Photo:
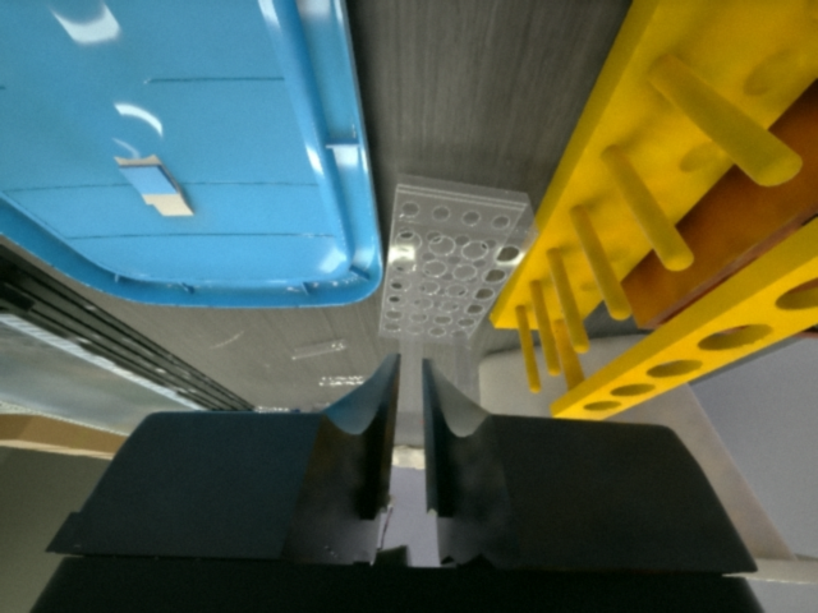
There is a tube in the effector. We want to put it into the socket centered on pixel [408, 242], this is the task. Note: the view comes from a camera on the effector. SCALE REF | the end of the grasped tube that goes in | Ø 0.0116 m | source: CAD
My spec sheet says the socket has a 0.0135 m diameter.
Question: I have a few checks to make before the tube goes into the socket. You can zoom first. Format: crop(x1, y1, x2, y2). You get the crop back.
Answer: crop(360, 230, 490, 360)
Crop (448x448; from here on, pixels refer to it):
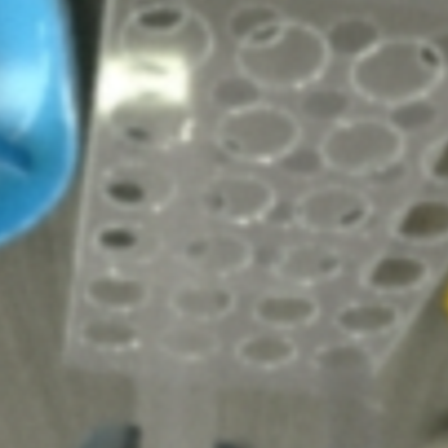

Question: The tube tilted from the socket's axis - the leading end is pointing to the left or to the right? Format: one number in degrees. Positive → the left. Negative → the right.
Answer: 1.4

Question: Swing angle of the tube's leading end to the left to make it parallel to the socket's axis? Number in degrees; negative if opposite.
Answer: -1.4

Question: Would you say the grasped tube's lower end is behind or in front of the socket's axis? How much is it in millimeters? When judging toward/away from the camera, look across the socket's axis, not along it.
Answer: behind, 9.8 mm

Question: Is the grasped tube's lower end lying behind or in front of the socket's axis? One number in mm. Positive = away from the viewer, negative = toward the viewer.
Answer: 9.8

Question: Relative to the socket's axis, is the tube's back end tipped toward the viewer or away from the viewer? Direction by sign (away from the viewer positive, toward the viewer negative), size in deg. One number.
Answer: 15.5

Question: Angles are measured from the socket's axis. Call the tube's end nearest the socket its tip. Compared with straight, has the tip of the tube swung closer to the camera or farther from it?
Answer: closer

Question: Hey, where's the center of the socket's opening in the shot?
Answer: (166, 42)

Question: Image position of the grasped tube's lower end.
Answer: (181, 114)

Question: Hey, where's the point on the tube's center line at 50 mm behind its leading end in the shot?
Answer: (175, 420)

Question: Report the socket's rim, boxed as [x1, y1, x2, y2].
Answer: [123, 9, 210, 73]

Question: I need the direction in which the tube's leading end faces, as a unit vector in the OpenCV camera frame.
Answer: [0.02, -0.95, 0.32]

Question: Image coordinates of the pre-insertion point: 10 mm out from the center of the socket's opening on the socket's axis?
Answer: (164, 89)

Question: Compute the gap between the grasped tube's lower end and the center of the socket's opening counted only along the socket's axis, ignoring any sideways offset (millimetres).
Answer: 5.9 mm

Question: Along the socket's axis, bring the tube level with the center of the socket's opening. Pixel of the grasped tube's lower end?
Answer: (182, 87)

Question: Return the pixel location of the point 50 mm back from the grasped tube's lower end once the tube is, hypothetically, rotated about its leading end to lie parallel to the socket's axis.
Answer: (169, 390)

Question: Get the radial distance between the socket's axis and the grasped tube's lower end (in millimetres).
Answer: 10.3 mm

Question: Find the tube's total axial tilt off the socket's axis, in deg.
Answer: 15.6°
